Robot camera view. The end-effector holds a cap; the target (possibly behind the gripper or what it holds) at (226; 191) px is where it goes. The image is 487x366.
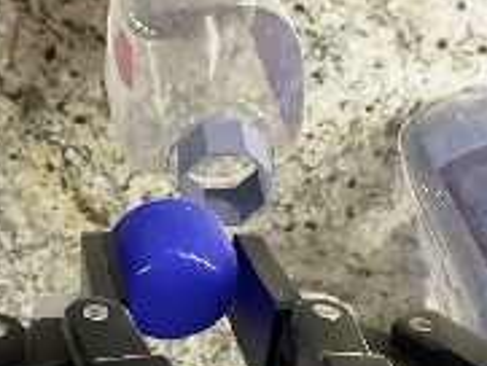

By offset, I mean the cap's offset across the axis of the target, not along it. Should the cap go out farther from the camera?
No
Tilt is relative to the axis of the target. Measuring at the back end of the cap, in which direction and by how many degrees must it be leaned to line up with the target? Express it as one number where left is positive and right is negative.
+7°
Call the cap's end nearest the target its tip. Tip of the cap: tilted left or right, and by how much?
Left by 7°
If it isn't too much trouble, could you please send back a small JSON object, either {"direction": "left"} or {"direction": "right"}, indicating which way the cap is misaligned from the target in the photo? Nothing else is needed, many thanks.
{"direction": "left"}
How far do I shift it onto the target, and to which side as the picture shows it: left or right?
17.3 mm to the right
